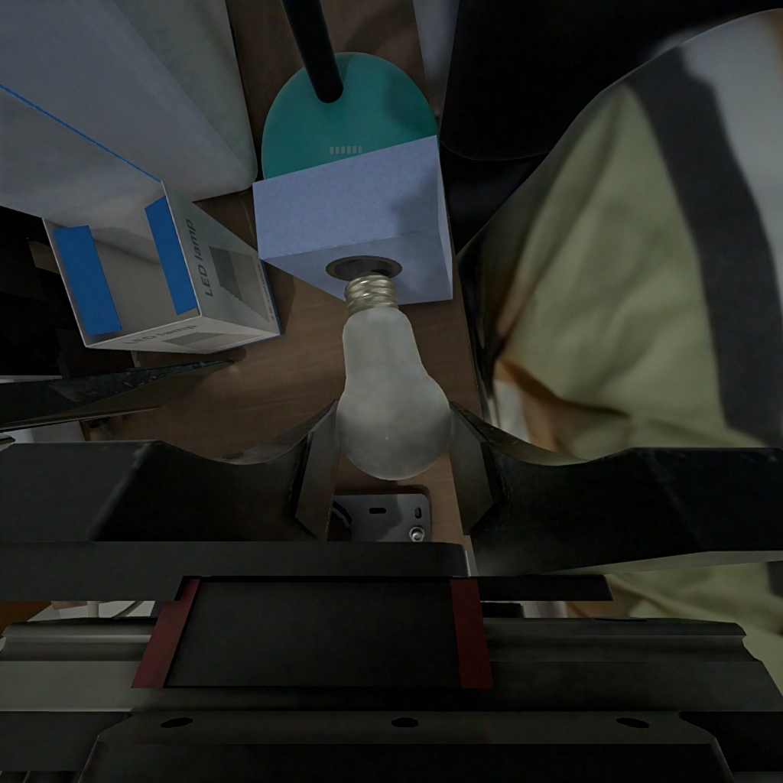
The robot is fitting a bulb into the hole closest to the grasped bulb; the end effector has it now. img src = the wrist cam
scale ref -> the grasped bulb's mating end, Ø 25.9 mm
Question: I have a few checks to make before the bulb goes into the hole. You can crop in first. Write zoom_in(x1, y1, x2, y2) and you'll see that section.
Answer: zoom_in(240, 200, 470, 430)
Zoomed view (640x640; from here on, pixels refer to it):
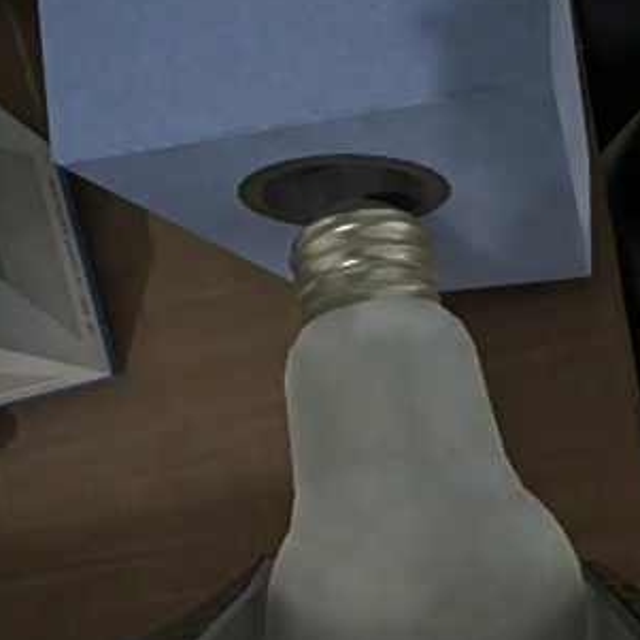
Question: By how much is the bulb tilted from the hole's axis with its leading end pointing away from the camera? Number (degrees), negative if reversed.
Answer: 7.8
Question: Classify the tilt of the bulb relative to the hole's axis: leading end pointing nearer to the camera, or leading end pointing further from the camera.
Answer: Further
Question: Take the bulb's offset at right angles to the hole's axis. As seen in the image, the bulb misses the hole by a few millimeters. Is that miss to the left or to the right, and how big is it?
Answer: To the right, 0.9 mm
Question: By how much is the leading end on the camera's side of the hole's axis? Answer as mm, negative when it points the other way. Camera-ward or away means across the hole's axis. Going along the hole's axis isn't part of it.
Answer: -1.6
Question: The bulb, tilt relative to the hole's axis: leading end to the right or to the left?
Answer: Left
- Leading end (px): [351, 209]
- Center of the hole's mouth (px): [345, 196]
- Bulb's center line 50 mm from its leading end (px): [401, 478]
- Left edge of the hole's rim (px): [259, 197]
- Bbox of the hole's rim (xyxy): [259, 163, 429, 222]
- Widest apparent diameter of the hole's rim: 170 px
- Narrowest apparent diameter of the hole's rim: 60 px
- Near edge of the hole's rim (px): [343, 163]
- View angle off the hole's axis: 71.6°
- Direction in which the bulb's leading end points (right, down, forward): [-0.18, -0.98, 0.02]
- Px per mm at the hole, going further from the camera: 1.9
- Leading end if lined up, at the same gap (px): [346, 206]
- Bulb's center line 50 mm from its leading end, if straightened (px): [364, 483]
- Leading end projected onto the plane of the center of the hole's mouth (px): [350, 199]
